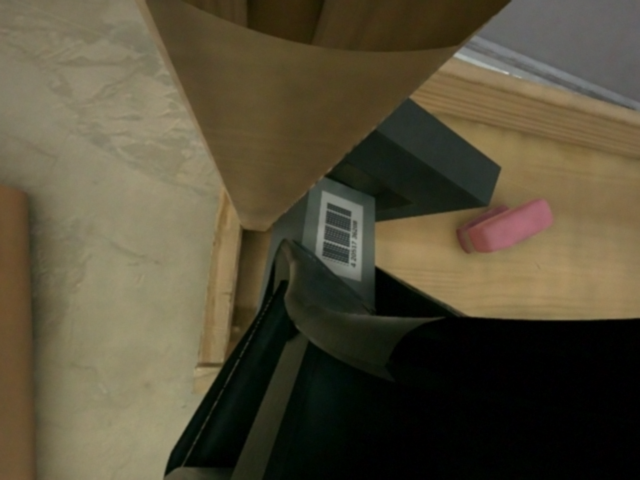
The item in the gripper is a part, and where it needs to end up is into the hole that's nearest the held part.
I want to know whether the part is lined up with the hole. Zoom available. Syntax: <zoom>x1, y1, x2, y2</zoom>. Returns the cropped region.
<zoom>200, 100, 420, 320</zoom>
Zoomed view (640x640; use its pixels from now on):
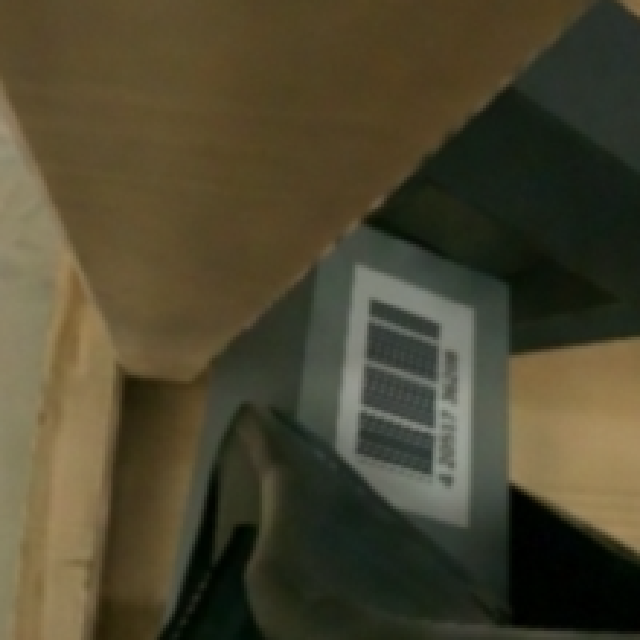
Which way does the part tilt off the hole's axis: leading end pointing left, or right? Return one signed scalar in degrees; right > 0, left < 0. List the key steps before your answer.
Leading end at x=349, y=323
20 mm back along its center line: x=338, y=417
If it were straight, that would be at x=305, y=422
The difference has a component of 30.1 px right
At about 5.68 px/mm, that's 30.1 / 5.68 = 5.3 mm
Its tail end leans asin(5.3 / 20) = 15° that way, so its leading end points left
So: -15
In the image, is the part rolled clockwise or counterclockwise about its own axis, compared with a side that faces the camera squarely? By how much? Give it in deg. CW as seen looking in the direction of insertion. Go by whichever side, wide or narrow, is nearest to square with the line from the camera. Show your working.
Across its leading end, its midline runs from x=263, y=290 to x=428, y=353
Square to the camera, that would run from x=256, y=312 to x=441, y=333
So it's rolled about 24° clockwise
So: clockwise, 24 degrees
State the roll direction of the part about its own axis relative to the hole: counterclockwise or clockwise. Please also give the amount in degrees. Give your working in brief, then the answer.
Across its leading end, its midline runs from x=263, y=290 to x=428, y=353
Matched to the hole, that would run from x=262, y=291 to x=428, y=352
So it's rolled about 1° clockwise
So: clockwise, 1 degree
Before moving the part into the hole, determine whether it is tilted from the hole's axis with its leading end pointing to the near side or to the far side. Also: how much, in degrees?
far side, 22 degrees
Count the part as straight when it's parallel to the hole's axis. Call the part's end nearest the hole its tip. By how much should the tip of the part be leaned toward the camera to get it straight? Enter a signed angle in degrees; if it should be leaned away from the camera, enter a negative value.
22°
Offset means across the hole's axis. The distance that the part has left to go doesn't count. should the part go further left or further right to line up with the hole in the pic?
further right
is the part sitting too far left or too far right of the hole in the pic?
too far left
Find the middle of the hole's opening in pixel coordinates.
x=452, y=274
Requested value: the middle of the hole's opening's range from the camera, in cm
15.9 cm
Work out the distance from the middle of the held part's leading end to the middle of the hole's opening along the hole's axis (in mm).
16.4 mm
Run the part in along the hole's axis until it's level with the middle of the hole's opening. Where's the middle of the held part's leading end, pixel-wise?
x=383, y=244
